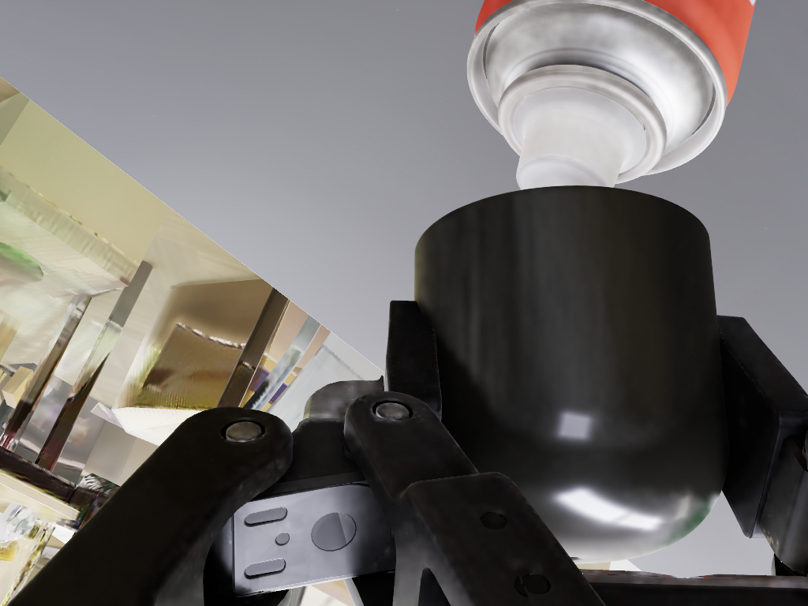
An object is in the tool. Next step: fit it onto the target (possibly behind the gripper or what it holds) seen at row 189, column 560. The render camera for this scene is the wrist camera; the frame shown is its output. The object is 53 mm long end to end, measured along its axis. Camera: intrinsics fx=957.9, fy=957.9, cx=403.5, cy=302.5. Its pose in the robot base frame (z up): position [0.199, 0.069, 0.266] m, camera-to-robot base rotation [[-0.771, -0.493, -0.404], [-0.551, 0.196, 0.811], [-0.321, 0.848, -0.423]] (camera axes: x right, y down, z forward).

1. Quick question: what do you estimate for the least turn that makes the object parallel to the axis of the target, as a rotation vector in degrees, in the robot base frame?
[-7, 16, 0]

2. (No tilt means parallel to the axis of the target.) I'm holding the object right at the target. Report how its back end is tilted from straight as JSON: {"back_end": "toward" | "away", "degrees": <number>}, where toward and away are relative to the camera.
{"back_end": "away", "degrees": 4.0}

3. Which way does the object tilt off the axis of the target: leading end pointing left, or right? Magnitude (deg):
left, 17.2 degrees

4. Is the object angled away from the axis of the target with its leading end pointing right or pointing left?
left

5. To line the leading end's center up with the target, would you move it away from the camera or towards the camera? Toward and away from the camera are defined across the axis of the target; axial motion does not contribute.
towards

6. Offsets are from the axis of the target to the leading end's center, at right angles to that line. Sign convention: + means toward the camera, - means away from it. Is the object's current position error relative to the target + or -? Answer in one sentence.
The error is -.

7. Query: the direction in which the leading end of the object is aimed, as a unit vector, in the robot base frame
[0.28, 0.11, -0.95]

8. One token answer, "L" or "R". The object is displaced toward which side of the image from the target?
R

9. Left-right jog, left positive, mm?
3.2 mm

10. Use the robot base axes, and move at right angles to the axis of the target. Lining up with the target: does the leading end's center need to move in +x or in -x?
+x

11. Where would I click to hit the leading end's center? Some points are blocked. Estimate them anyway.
(558, 256)

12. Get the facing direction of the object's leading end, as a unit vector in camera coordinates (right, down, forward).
[0.03, -0.92, 0.38]

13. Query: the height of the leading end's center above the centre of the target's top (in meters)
0.0125 m

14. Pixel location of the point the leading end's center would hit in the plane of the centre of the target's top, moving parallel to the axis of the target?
(575, 200)
